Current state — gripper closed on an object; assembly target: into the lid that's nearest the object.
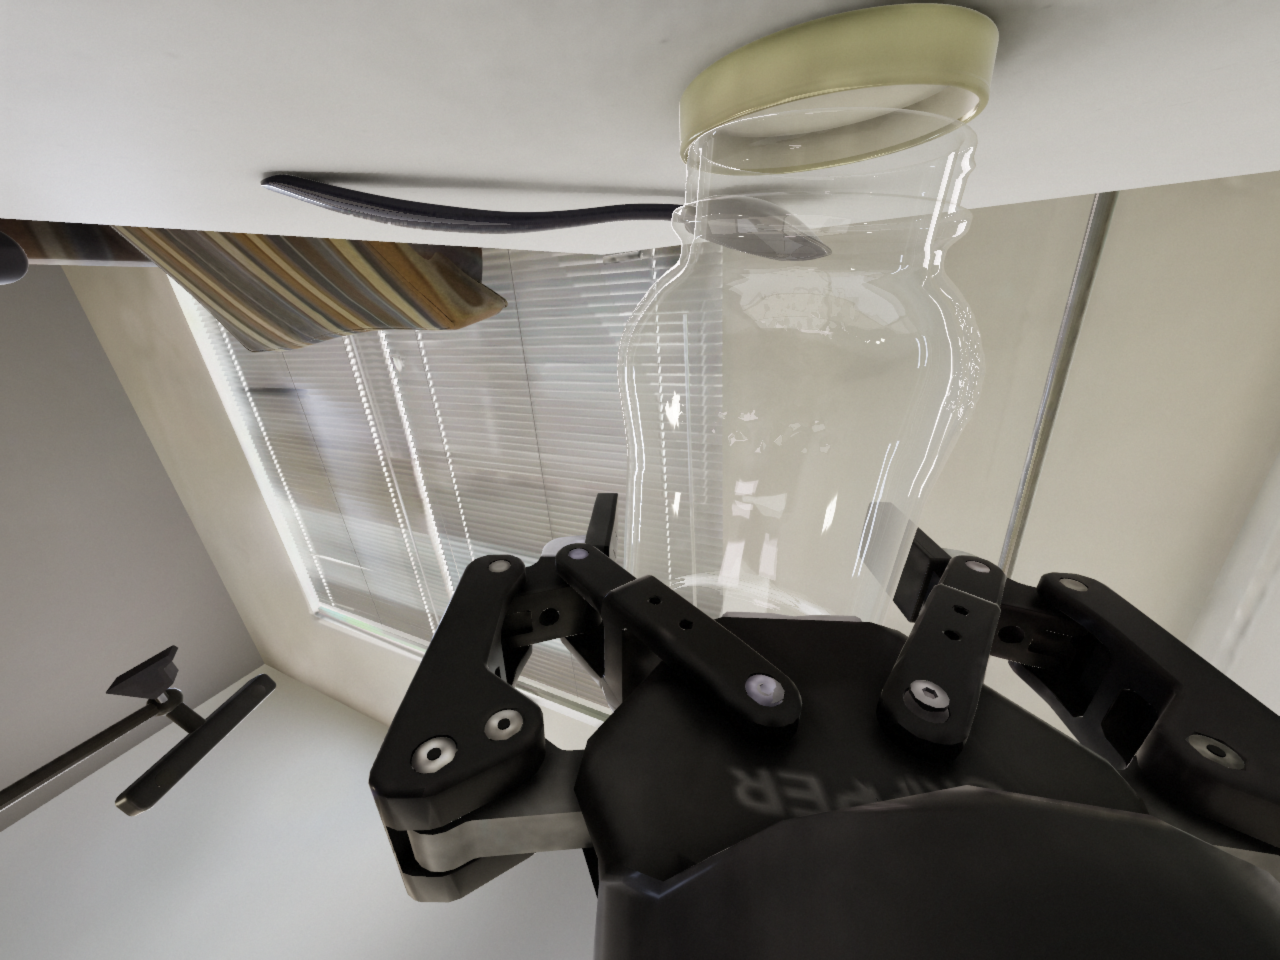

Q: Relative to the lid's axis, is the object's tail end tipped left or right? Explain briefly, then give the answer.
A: Leading end at (821, 149)
50 mm back along its center line: (782, 376)
If it were straight, that would be at (806, 377)
The difference has a component of 23.3 px left
At about 3.98 px/mm, that's 23.3 / 3.98 = 5.9 mm
Its tail end leans asin(5.9 / 50) = 7° that way, so its leading end points right
So: Left
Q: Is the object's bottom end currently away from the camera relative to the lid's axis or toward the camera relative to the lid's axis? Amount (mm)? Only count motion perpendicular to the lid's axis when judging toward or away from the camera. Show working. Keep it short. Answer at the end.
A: Leading end at (821, 149), lid at (817, 141)
Gap along the axis ≈ 4.1 mm
Pushed straight in, it lands at (822, 127)
Its miss has a component of 13.2 px toward the camera
Scale that way ≈ 1.2 px/mm
Offset = 13.2 / 1.2 = 11.0 mm
So: Toward, 11.0 mm
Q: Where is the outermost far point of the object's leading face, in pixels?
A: (819, 176)
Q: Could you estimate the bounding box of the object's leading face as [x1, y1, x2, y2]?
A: [688, 103, 980, 176]
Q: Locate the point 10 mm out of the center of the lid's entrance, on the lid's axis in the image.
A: (814, 189)
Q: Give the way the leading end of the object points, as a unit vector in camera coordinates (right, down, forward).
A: [0.04, -0.91, -0.41]
